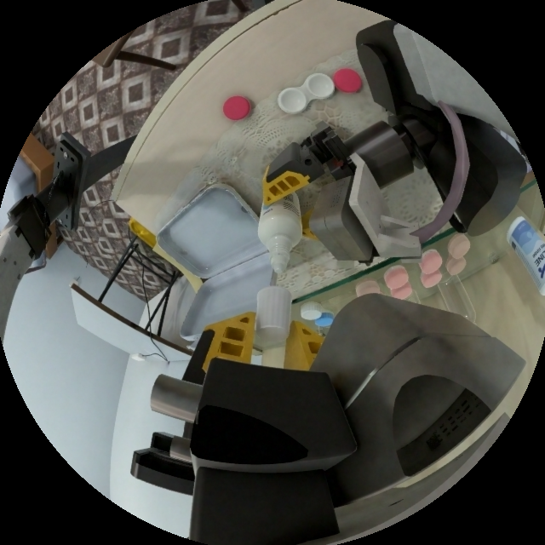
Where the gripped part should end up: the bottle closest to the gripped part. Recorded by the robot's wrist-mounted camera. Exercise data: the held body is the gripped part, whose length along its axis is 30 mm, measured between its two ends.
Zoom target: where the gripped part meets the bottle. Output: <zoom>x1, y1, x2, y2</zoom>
<zoom>230, 240, 340, 350</zoom>
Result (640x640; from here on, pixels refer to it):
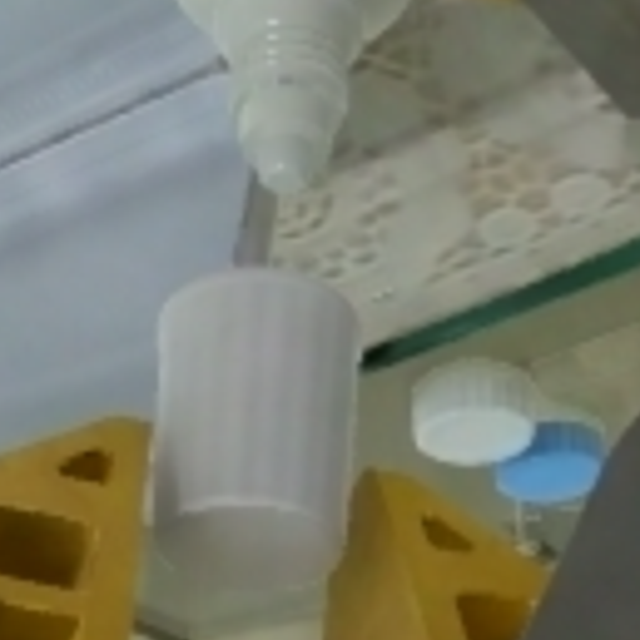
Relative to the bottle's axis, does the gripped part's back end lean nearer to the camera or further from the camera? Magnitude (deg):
Nearer, 6°
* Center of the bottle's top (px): (285, 182)
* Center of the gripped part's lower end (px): (260, 333)
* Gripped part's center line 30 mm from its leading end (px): (248, 553)
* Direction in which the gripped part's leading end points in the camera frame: [0.05, -0.68, 0.73]
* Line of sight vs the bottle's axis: 49°
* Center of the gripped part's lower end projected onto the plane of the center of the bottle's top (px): (270, 164)
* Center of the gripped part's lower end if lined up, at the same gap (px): (276, 351)
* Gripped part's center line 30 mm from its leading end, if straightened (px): (246, 565)
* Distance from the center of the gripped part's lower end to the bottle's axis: 4.2 mm
